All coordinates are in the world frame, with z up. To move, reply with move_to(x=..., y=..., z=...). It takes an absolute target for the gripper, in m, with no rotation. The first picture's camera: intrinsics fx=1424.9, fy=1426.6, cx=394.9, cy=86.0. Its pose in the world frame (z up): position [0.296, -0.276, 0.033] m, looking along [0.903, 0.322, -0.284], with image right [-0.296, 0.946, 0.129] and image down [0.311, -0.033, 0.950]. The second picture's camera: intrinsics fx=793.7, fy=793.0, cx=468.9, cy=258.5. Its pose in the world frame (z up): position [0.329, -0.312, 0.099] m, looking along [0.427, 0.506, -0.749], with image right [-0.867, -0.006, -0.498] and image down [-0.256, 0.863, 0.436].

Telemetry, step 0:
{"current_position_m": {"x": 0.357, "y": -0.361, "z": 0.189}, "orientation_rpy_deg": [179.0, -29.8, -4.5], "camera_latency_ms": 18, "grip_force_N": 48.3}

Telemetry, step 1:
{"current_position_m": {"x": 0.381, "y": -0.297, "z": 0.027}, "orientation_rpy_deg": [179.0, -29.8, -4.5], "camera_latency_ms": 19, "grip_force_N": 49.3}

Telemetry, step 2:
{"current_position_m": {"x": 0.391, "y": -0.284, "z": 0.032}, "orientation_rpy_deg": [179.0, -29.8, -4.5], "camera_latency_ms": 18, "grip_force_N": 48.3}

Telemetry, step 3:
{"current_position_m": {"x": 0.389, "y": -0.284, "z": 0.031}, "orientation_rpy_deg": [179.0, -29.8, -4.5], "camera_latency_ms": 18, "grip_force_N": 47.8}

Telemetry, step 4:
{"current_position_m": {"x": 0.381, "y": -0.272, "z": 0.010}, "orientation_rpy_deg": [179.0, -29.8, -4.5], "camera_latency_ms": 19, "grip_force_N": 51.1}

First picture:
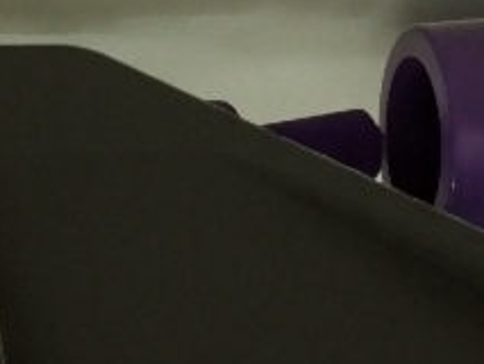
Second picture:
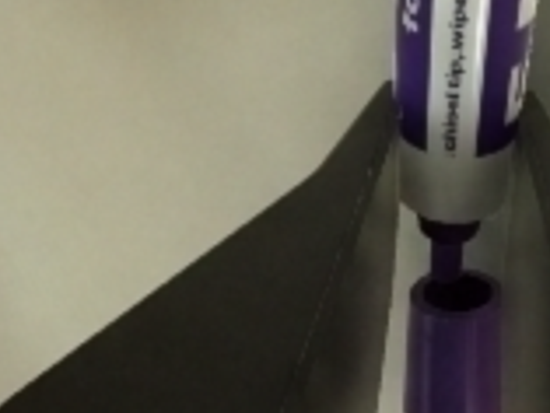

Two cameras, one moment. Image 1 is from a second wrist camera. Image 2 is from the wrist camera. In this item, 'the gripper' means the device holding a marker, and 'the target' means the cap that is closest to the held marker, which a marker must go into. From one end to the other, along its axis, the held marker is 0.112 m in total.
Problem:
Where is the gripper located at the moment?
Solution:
{"x": 0.381, "y": -0.272, "z": 0.010}
